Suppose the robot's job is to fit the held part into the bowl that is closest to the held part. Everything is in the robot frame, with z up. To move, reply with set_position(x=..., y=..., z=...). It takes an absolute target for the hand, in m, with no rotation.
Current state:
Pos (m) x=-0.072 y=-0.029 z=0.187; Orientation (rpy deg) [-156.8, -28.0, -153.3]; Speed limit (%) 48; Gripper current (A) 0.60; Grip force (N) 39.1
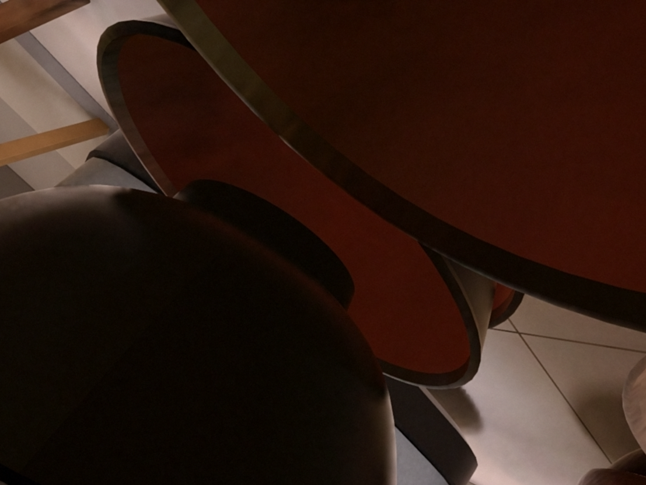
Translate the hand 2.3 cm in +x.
set_position(x=-0.049, y=-0.029, z=0.187)
